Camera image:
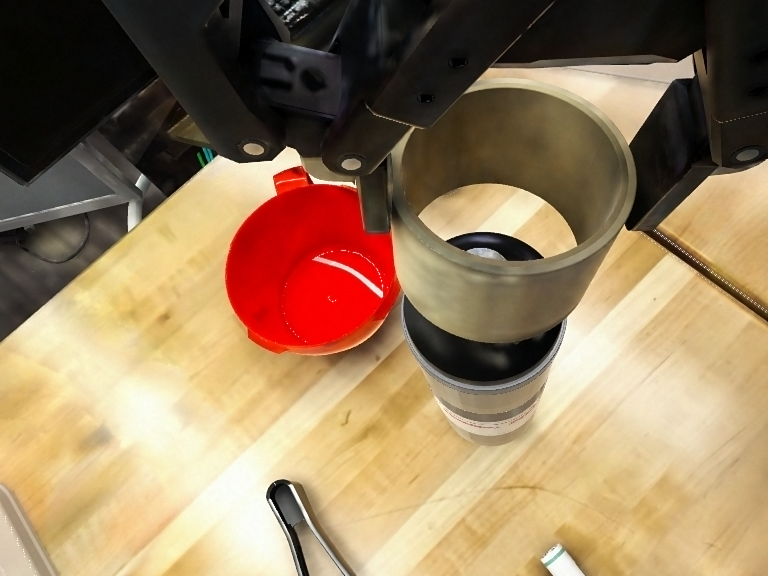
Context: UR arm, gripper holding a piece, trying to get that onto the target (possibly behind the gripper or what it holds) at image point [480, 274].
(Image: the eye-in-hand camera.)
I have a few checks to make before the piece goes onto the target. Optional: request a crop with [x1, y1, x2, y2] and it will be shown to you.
[310, 90, 650, 430]
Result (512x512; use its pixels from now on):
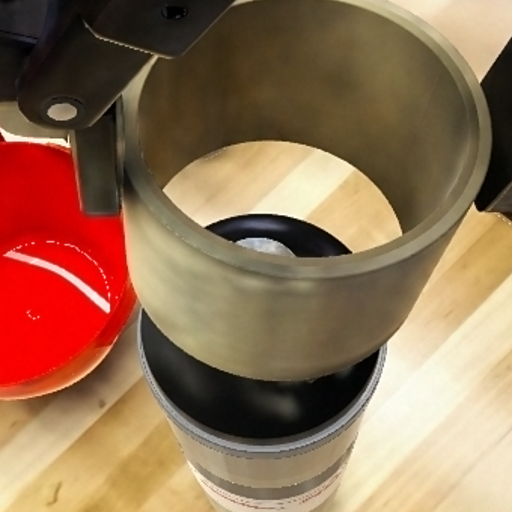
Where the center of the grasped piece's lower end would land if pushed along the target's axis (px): [272, 290]
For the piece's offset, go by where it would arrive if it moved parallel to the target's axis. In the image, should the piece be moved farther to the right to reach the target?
No
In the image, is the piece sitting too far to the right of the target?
Yes
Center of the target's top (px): [256, 278]
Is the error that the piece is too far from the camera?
No
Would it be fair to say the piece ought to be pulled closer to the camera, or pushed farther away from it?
pushed
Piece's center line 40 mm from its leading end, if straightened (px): [271, 153]
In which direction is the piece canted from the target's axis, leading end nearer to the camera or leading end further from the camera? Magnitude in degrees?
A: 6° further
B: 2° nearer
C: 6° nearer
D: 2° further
C
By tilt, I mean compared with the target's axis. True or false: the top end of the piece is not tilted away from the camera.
False
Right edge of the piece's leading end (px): [422, 247]
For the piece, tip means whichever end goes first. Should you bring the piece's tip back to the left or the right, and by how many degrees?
The right, 6°
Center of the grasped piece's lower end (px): [272, 245]
